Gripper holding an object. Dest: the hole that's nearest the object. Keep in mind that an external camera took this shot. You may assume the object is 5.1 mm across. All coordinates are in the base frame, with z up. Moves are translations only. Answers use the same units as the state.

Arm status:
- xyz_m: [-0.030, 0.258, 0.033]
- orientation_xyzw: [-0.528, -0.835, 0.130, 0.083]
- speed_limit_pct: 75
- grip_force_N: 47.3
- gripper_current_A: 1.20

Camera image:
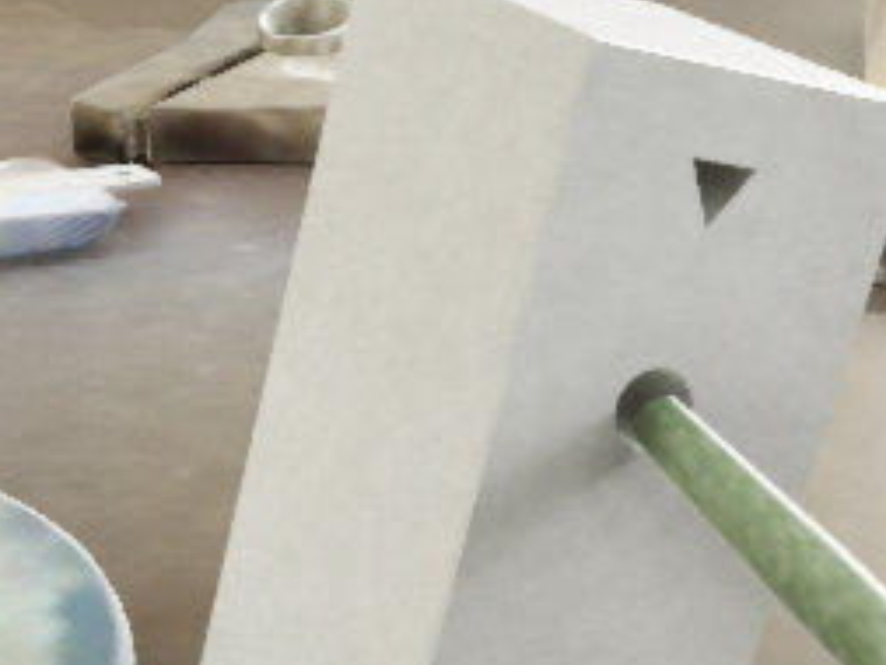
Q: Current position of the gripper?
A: [-0.030, 0.258, 0.033]
